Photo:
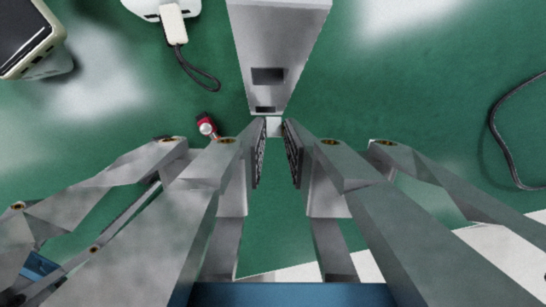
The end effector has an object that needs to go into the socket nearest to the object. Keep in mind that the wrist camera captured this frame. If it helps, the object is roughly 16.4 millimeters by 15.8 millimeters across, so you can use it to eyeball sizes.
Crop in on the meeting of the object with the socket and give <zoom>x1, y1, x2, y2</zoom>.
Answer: <zoom>230, 70, 330, 170</zoom>
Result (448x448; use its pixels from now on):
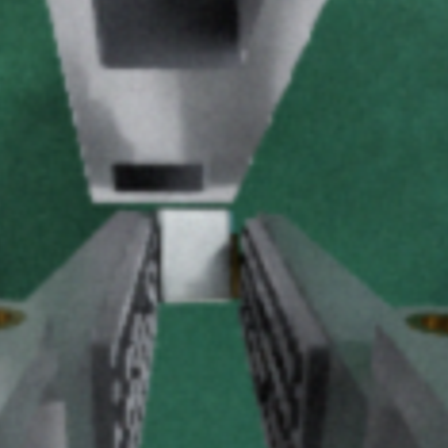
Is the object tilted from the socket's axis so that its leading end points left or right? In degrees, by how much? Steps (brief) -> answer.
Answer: Leading end at (183, 211)
10 mm back along its center line: (184, 264)
If it were straight, that would be at (184, 263)
The difference has a component of 0.8 px right
At about 5.19 px/mm, that's 0.8 / 5.19 = 0.2 mm
Its tail end leans asin(0.2 / 10) = 1° that way, so its leading end points left
Answer: 1° left
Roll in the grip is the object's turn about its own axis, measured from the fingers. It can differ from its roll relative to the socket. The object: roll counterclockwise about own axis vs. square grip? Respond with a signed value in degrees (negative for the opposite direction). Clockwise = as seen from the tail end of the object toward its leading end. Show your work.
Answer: Across its leading end, its midline runs from (143, 210) to (220, 212)
Square in the fingers, that would run from (140, 212) to (225, 210)
So it's rolled about 25° clockwise
Answer: -25
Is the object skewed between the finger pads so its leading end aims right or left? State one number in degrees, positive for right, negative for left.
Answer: -2
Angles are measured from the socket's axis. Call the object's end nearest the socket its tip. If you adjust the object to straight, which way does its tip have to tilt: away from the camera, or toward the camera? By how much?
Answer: Away from the camera, 10 degrees
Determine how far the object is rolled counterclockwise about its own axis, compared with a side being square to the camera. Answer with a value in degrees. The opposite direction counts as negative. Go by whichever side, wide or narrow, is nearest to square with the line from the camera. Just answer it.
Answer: -24
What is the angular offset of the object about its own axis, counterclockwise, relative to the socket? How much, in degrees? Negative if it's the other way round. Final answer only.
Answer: -20
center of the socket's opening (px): (160, 179)
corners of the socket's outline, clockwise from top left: (110, 163), (213, 163), (204, 193), (113, 193)
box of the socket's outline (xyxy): [110, 163, 213, 193]
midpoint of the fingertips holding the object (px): (198, 273)
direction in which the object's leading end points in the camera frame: [-0.03, -0.99, -0.13]
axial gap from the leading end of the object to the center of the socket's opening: 7.3 mm
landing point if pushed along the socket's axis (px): (182, 174)
